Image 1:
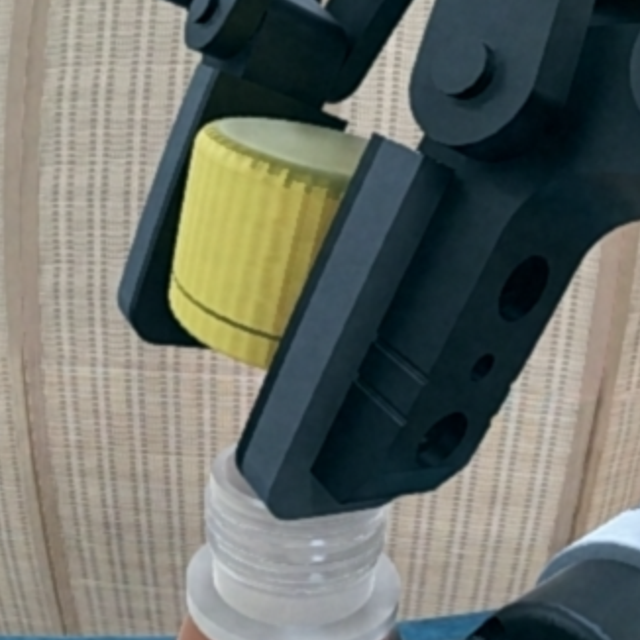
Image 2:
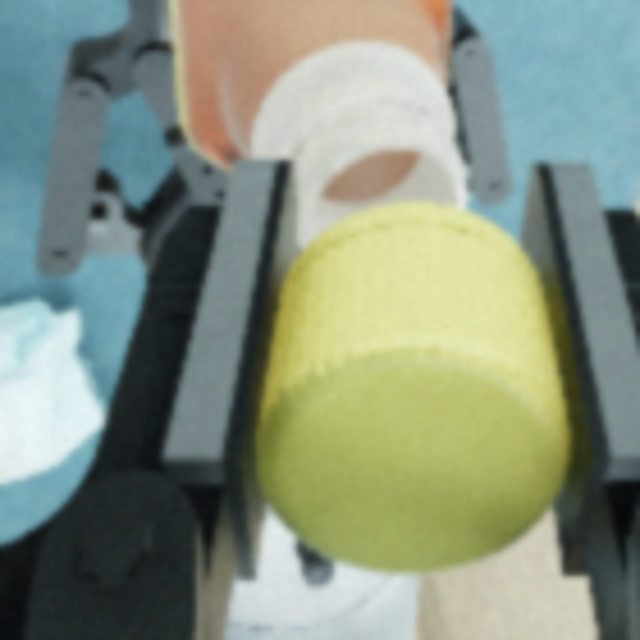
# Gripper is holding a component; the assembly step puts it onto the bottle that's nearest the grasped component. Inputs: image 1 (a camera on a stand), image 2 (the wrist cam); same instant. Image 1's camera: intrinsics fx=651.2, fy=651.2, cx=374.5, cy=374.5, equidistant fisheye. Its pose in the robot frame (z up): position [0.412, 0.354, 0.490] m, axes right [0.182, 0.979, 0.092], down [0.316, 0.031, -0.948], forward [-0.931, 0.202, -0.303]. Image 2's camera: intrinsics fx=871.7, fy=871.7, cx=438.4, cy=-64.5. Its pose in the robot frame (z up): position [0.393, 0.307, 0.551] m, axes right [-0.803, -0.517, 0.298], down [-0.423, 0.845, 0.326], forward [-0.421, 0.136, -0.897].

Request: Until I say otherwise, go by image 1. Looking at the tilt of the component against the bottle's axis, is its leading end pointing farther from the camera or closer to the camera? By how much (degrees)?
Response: 12 deg farther
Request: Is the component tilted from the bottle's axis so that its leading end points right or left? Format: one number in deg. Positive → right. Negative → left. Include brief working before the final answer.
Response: Leading end at (293,315)
20 mm back along its center line: (331,158)
If it were straight, that would be at (305,151)
The difference has a component of 26.2 px right
At about 8.69 px/mm, that's 26.2 / 8.69 = 3.0 mm
Its rear end leans asin(3.0 / 20) = 9° that way, so its leading end points left
Answer: -9
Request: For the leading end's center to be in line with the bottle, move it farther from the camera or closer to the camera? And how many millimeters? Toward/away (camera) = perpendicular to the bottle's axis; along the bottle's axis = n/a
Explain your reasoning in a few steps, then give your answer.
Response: Image 1: leading end at (293,315), bottle at (298,469)
Image 2: leading end at (411,308), bottle at (385,214)
Let g be the gap along the axis, d the offset away from image 1's camera, and s the offset to the right in image 1
s ≈ -1.9 mm
In image 1 it looks 18.7 mm out along the axis: 0.9 g + 0.45 d + 0.01 s = 18.7
In image 2 it looks -1.3 mm across the axis (right is positive): 0.58 d - 0.81 s = -1.3
Solving: g = 23.2 mm, d = -4.9 mm
Answer: 4.9 mm farther
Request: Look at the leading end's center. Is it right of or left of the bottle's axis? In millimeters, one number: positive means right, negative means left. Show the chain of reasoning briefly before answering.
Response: Leading end at (293,315), bottle at (298,469)
Gap along the axis ≈ 23.3 mm
Pushed straight on, it lands at (284,484)
Its miss has a component of 13.5 px left
Scale that way ≈ 7.21 px/mm
Offset = 13.5 / 7.21 = 1.9 mm
Answer: -1.9
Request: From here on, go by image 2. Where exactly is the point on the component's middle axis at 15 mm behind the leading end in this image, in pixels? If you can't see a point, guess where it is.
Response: (413,416)
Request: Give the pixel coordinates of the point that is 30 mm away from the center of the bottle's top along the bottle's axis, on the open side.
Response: (450,375)
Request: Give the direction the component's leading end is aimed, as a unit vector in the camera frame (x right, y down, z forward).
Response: [-0.04, -0.33, 0.94]
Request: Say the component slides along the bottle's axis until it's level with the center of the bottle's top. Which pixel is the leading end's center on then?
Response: (367,191)
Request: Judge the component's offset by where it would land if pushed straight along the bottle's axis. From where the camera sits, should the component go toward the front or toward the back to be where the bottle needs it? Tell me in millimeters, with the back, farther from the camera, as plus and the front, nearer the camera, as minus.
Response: +5.0 mm
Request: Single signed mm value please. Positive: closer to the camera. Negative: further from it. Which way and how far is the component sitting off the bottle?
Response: 5.0
